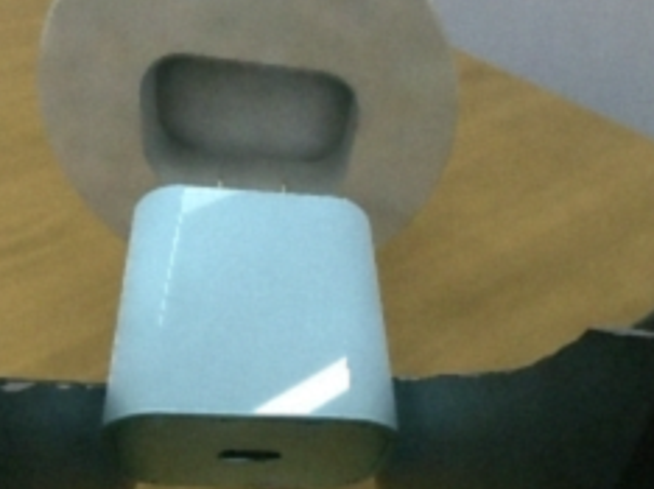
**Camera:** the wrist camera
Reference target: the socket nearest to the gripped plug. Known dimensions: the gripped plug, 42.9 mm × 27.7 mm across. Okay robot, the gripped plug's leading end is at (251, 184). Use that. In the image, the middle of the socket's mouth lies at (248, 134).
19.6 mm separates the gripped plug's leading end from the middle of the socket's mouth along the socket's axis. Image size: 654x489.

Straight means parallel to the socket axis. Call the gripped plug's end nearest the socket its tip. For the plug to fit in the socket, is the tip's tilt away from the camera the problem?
No

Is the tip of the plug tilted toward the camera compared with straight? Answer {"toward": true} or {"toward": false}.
{"toward": true}

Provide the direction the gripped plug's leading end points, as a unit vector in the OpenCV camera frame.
[-0.03, -0.82, 0.57]

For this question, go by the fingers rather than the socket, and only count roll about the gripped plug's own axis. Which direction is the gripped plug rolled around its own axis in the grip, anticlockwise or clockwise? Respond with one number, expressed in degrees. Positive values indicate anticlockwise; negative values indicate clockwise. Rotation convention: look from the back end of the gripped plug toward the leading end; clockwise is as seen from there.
-6

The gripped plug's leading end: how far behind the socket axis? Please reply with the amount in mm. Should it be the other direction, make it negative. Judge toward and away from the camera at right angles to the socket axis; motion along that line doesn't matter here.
0

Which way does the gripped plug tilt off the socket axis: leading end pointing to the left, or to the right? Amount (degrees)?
Left, 5 degrees

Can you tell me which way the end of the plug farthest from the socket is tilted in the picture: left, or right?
Right

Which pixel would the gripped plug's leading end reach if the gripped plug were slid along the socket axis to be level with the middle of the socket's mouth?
(258, 136)

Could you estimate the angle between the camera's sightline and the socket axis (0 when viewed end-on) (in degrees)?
29 degrees

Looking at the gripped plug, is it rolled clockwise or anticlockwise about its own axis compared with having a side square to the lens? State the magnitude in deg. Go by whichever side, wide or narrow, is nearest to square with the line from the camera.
Clockwise, 5 degrees

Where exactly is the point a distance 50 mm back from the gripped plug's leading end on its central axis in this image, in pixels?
(250, 405)

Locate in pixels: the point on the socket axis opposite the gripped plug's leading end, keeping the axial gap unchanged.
(240, 182)
